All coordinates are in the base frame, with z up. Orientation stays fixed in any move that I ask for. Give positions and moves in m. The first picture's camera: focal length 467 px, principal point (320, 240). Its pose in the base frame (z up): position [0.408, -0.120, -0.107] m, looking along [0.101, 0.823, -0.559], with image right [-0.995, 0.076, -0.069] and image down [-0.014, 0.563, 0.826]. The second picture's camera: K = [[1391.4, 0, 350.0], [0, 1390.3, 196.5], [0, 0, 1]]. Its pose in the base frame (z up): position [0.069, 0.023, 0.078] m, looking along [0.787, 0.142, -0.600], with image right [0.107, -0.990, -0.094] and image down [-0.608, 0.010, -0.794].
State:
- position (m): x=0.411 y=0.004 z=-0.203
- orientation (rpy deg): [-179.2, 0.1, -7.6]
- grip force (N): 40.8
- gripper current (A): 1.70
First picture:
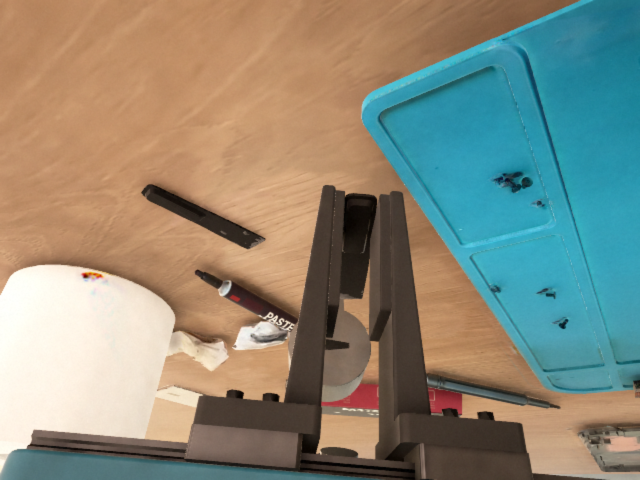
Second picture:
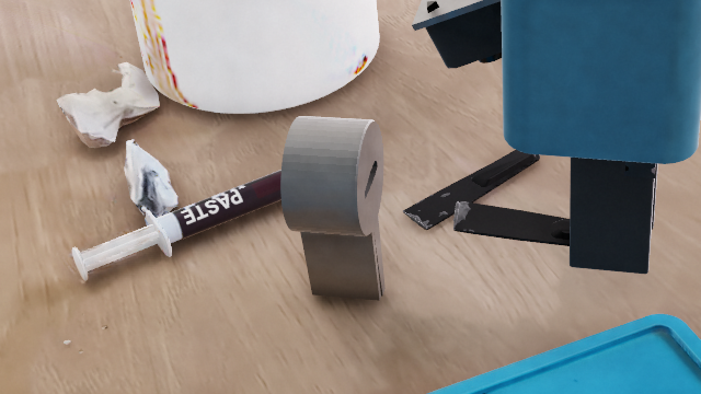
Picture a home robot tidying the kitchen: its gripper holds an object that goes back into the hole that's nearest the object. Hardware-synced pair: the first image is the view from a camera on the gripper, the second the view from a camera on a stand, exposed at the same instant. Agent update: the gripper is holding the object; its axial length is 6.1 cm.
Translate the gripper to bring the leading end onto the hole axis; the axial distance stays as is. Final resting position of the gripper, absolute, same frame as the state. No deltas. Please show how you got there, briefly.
Now at x=0.411 y=0.004 z=-0.203
Move by x=0.003 y=0.000 z=0.010
x: 0.411 + 0.003 = 0.414
y: 0.004 + 0.000 = 0.004
z: -0.203 + 0.010 = -0.193
Answer: x=0.414 y=0.004 z=-0.193
